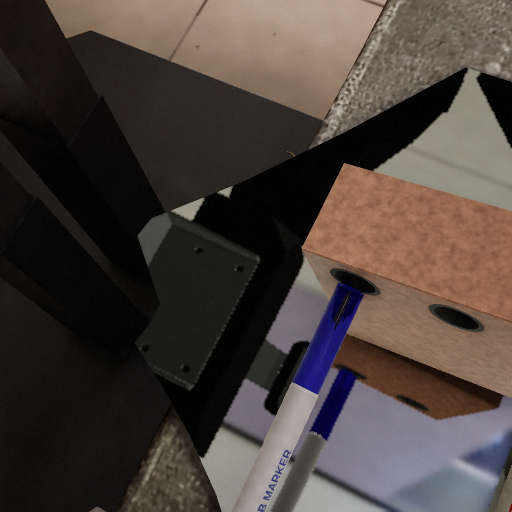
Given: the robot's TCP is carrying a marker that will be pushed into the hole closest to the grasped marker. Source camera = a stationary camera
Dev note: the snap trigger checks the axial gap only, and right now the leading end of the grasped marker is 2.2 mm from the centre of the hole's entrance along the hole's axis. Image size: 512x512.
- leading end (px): (351, 288)
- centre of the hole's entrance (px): (354, 282)
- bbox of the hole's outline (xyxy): [334, 271, 375, 292]
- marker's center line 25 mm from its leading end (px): (321, 353)
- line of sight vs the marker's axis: 82.0 deg
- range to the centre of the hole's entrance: 26.9 cm
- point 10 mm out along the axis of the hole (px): (343, 307)
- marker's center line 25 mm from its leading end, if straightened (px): (321, 352)
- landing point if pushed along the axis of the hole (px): (353, 283)
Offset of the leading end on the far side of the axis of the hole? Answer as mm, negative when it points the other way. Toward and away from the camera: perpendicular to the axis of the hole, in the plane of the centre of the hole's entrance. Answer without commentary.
2.3
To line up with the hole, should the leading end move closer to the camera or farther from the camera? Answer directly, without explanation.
closer
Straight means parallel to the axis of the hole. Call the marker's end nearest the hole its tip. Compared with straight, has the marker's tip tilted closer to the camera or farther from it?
Closer to the camera.
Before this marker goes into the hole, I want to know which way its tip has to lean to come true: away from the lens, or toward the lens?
Away from the lens
